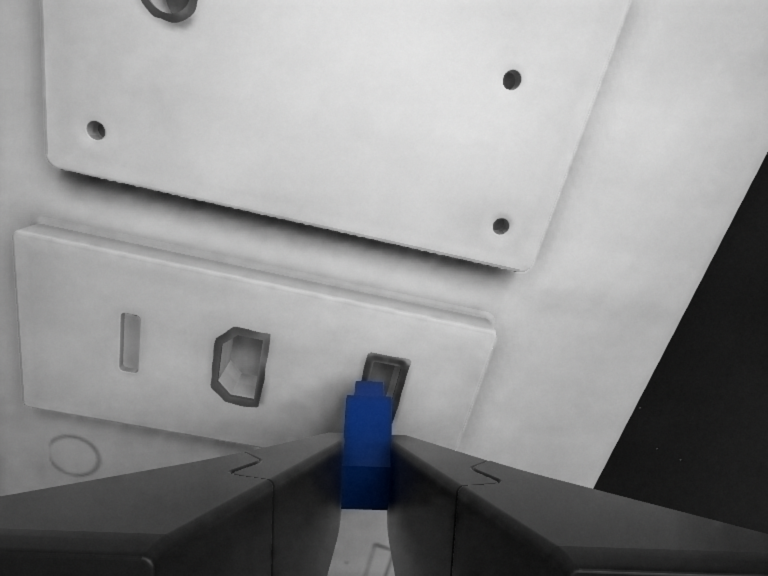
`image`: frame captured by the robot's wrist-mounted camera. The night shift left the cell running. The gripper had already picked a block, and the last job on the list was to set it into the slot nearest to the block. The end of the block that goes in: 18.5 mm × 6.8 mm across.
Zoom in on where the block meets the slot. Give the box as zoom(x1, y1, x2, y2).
zoom(250, 316, 510, 576)
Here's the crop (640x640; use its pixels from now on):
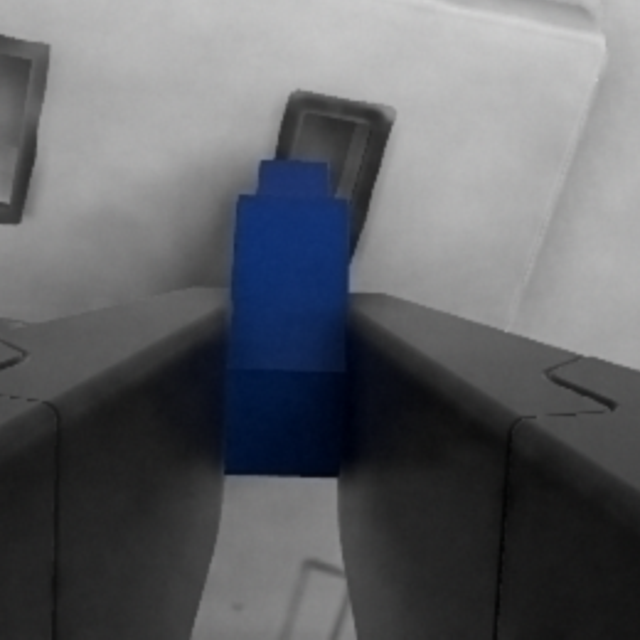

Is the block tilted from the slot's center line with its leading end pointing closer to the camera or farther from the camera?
Farther

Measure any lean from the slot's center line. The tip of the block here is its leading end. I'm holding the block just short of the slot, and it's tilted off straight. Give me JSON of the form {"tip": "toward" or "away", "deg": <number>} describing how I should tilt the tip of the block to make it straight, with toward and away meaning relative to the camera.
{"tip": "toward", "deg": 6}

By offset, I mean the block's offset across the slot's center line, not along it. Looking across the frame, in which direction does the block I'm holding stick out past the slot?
To the left.

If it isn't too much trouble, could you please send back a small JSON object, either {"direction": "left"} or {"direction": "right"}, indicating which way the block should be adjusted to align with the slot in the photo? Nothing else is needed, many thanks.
{"direction": "right"}

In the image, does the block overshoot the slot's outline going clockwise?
No.
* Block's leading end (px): (291, 244)
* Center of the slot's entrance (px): (318, 194)
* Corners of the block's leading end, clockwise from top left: (260, 159), (329, 162), (321, 326), (254, 323)
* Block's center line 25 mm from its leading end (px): (284, 414)
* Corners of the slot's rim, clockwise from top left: (304, 111), (374, 124), (331, 273), (265, 261)
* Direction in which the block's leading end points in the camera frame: [-0.01, -0.26, 0.97]
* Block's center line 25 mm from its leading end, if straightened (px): (284, 441)
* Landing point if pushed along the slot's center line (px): (292, 196)
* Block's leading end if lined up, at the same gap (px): (318, 243)
